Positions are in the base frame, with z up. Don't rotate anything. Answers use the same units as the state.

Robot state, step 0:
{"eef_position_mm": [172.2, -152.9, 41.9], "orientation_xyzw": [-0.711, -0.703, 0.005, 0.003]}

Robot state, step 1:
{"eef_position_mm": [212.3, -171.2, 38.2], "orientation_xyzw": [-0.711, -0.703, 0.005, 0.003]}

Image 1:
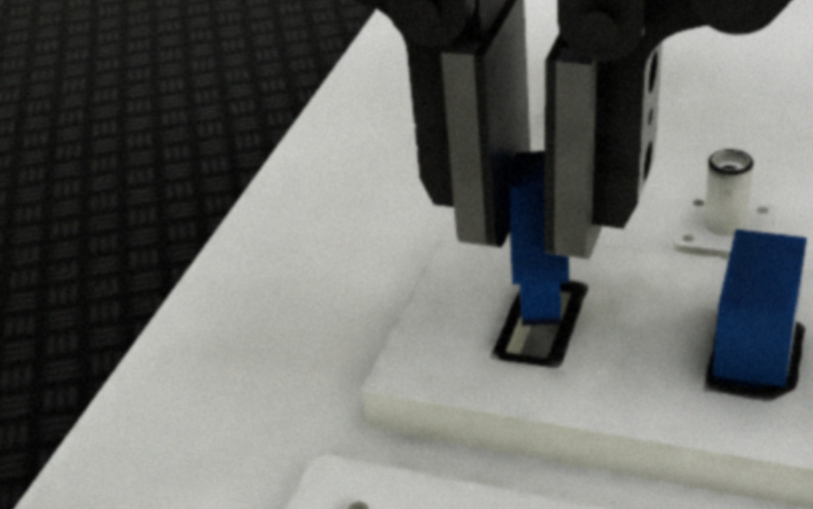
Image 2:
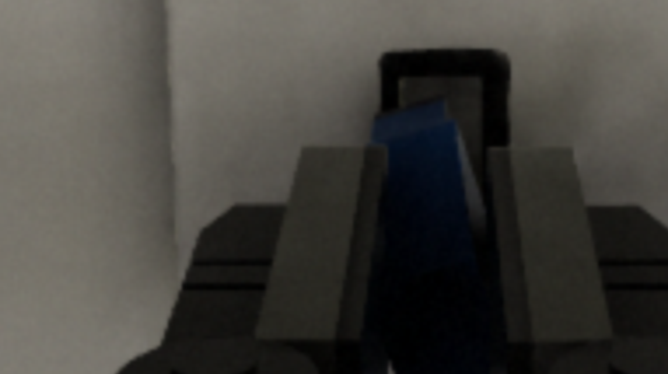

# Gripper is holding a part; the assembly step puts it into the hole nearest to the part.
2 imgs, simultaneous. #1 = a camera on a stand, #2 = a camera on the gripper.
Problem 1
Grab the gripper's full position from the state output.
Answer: [212.3, -171.2, 38.2]
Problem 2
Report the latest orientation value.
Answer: [-0.711, -0.703, 0.005, 0.003]
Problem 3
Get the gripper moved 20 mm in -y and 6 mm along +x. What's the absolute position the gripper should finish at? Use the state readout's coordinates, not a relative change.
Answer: [218.3, -191.2, 38.2]
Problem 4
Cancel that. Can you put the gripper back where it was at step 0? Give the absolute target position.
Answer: [172.2, -152.9, 41.9]
